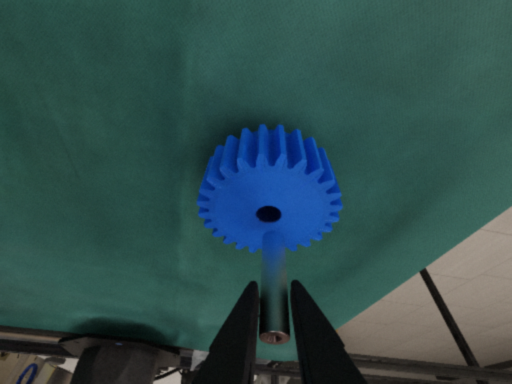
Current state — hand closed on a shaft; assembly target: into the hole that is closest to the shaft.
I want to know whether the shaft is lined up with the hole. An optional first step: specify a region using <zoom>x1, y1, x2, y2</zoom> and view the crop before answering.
<zoom>210, 190, 360, 340</zoom>
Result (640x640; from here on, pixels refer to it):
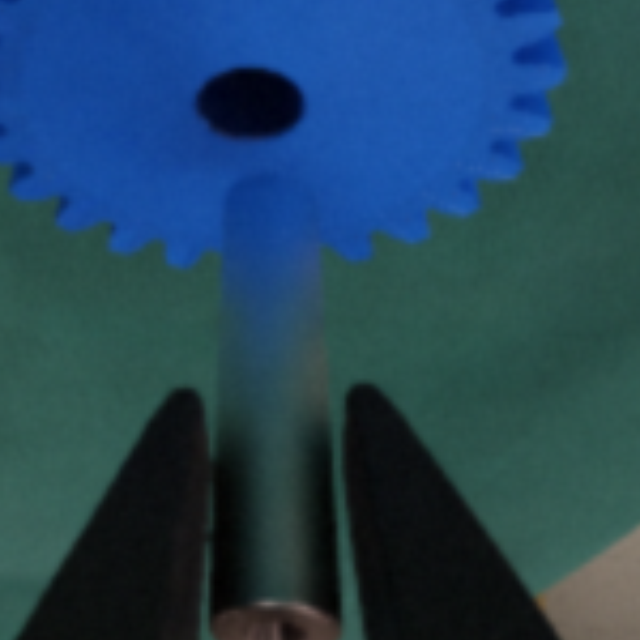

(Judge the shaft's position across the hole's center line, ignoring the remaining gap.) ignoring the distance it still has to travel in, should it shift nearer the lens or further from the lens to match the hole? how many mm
nearer the lens, 6 mm

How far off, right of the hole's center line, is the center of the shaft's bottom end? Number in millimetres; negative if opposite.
3

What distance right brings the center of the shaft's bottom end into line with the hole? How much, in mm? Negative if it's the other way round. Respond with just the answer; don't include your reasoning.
-3

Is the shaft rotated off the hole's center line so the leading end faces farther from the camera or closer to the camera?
farther

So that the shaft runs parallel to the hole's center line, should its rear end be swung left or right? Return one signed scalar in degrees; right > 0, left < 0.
1

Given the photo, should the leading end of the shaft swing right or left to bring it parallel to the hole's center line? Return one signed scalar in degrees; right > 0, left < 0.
-1

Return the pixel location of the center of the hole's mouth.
(249, 106)

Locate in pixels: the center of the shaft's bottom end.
(270, 202)

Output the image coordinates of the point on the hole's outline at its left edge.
(198, 106)

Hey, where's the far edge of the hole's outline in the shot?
(250, 139)

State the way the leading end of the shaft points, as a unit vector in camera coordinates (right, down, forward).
[0.05, -0.61, 0.79]

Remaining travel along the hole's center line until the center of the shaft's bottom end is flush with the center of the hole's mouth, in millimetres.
11 mm

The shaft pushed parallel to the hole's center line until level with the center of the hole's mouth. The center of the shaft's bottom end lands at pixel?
(269, 136)

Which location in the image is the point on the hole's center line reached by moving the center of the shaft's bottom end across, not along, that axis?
(249, 172)

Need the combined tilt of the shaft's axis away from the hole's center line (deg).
5 degrees

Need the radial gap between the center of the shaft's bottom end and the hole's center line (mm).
7 mm
